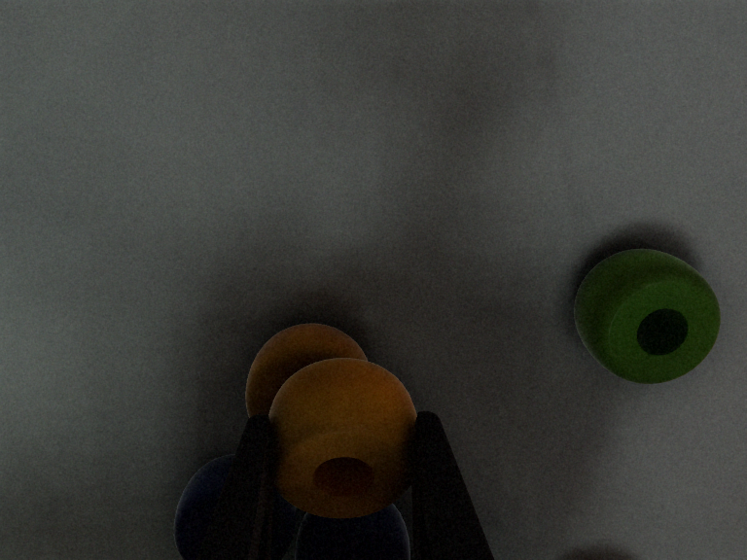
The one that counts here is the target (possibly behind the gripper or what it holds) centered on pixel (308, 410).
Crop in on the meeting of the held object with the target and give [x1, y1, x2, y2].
[190, 190, 480, 480]
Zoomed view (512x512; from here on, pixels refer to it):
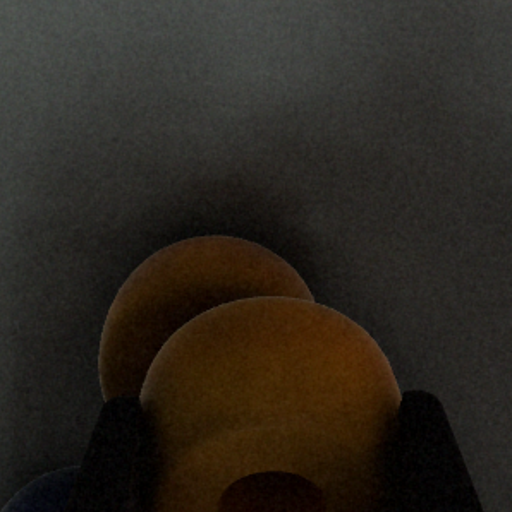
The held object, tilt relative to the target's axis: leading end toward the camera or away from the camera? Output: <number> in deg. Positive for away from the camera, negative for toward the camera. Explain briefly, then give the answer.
Leading end at (269, 374)
10 mm back along its center line: (270, 442)
If it were straight, that would be at (268, 423)
The difference has a component of 20.8 px away from the camera
At about 8.22 px/mm, that's 20.8 / 8.22 = 2.5 mm
Its tail end leans asin(2.5 / 10) = 14° that way, so its leading end points toward the camera
So: -14
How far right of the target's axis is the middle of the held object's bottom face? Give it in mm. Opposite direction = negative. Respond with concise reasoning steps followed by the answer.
Leading end at (269, 374), target at (209, 389)
Gap along the axis ≈ 8.6 mm
Pushed straight on, it lands at (270, 338)
Its miss has a component of 57.8 px right
Scale that way ≈ 8.32 px/mm
Offset = 57.8 / 8.32 = 6.9 mm
So: 6.9
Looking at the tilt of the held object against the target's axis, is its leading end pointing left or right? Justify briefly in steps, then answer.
Leading end at (269, 374)
10 mm back along its center line: (270, 442)
If it were straight, that would be at (268, 423)
The difference has a component of 3.9 px right
At about 9.54 px/mm, that's 3.9 / 9.54 = 0.4 mm
Its tail end leans asin(0.4 / 10) = 2° that way, so its leading end points left
So: left
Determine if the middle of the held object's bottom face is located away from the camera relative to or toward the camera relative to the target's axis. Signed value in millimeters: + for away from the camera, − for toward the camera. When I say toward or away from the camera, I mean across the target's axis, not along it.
-7.5
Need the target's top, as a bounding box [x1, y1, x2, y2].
[105, 296, 311, 476]
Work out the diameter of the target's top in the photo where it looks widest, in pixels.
207
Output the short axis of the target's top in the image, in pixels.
179
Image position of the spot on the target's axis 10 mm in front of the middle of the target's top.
(203, 435)
